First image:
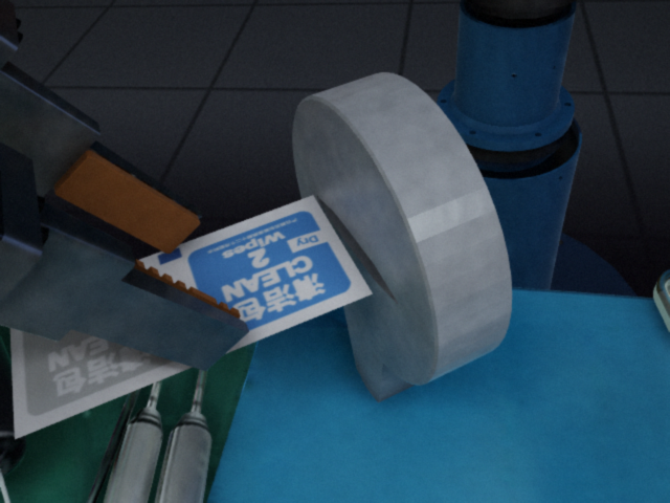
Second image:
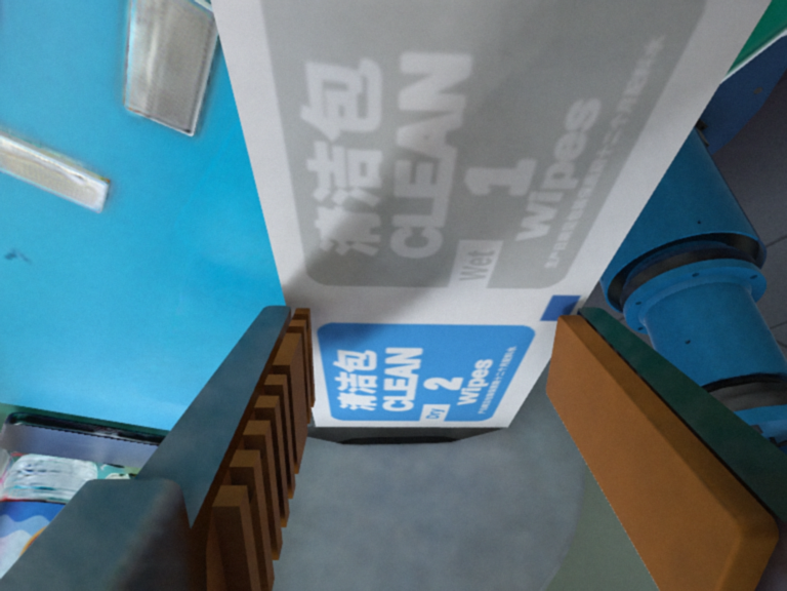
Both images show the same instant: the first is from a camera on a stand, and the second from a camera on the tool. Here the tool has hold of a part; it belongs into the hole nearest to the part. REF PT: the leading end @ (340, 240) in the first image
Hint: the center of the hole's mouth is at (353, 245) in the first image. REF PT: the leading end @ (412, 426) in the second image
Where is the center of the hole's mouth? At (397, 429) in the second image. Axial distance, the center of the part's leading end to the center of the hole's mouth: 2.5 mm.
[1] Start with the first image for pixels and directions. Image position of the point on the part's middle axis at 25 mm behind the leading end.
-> (259, 271)
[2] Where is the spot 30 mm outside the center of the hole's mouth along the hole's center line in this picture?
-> (256, 285)
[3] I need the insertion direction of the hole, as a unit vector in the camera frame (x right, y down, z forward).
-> [0.89, -0.37, 0.26]
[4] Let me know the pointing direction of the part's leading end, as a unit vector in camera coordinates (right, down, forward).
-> [0.92, -0.36, 0.17]
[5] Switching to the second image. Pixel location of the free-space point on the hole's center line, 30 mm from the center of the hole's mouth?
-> (392, 376)
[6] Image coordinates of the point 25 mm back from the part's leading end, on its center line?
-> (422, 375)
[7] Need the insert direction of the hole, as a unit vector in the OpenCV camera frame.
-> [0.03, 0.56, 0.82]
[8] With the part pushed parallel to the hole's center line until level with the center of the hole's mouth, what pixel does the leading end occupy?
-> (412, 429)
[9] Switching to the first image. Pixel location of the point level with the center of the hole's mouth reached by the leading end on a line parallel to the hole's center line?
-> (348, 237)
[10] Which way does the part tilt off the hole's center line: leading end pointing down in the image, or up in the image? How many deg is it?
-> 1° down
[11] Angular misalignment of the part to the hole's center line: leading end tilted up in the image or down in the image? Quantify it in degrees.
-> 1° down
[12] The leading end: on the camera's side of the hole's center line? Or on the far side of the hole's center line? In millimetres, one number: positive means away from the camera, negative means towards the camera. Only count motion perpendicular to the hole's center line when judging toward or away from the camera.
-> 2.4
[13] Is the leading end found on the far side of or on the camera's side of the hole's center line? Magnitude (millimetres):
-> 2.4 mm to the far side
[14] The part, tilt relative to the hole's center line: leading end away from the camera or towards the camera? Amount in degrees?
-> 5° towards
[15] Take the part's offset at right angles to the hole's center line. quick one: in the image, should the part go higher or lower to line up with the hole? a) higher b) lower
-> b
